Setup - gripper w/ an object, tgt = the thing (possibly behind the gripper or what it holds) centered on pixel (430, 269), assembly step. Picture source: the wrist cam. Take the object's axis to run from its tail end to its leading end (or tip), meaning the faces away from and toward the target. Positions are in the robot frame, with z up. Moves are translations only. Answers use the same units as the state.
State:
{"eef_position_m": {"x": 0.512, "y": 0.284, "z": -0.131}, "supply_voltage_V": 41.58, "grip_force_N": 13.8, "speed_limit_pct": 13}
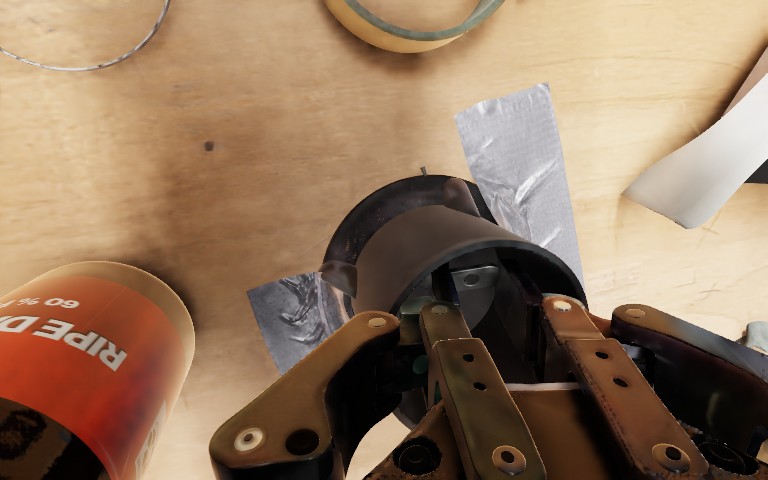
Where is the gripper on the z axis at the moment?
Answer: -0.131
